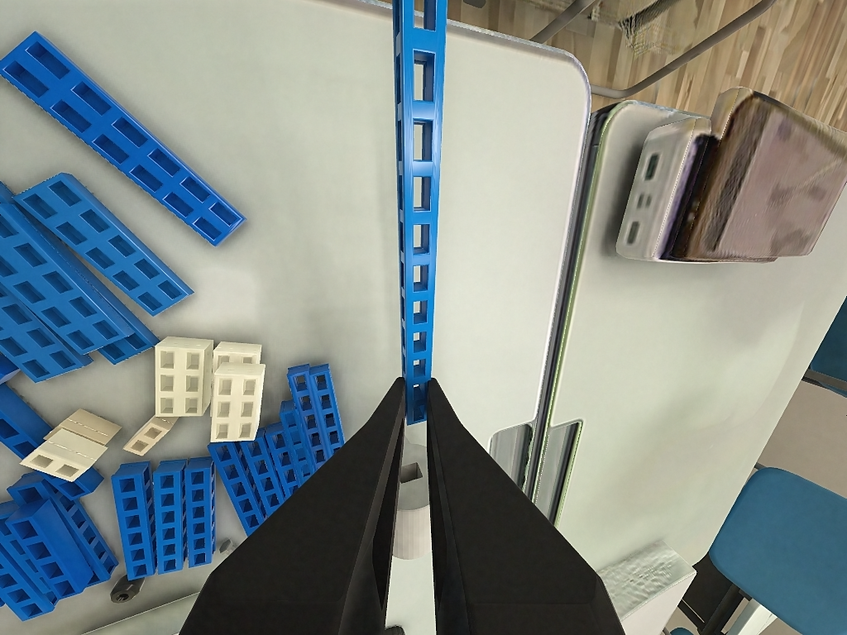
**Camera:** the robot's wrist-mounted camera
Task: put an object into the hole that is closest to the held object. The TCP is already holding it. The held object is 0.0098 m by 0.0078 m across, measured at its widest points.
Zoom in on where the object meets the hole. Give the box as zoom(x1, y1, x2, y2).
zoom(290, 350, 520, 580)
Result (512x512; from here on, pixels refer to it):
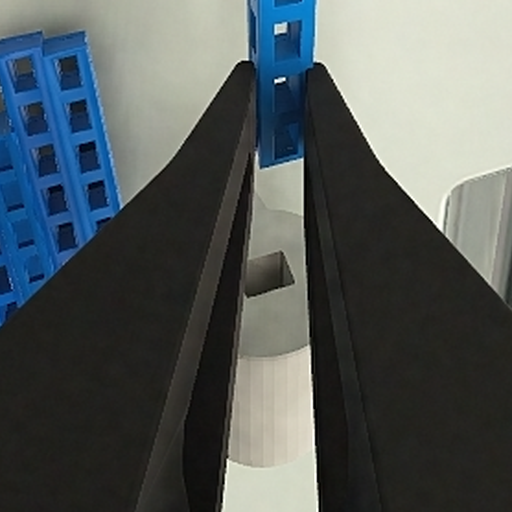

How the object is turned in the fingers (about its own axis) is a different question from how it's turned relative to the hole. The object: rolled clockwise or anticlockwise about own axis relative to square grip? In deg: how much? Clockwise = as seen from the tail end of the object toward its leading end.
anticlockwise, 19°

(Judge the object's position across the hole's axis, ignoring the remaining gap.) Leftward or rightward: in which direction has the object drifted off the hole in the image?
Rightward

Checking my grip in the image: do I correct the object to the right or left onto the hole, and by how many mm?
Left, 2.9 mm

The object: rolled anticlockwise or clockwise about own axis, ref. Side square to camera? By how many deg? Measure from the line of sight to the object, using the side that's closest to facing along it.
anticlockwise, 18°

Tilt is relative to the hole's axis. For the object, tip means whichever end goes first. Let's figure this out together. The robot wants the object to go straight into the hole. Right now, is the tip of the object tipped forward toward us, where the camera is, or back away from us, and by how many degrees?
Back away from us, 10 degrees.

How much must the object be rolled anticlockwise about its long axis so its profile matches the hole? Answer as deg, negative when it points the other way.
1

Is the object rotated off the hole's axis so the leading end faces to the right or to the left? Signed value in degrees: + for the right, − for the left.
0

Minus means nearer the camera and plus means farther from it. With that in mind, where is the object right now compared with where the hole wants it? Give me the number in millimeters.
-7.5 mm

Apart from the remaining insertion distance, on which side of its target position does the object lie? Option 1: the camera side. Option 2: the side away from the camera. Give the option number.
1
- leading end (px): [279, 147]
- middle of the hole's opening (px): [265, 273]
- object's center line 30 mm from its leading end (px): [280, 23]
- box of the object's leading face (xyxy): [249, 126, 310, 170]
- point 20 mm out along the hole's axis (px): [265, 203]
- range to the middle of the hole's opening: 15.7 cm
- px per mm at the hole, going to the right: 4.4
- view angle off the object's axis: 41°
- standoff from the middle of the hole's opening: 40.9 mm
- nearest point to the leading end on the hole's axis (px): [264, 123]
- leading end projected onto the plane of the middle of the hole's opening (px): [278, 303]
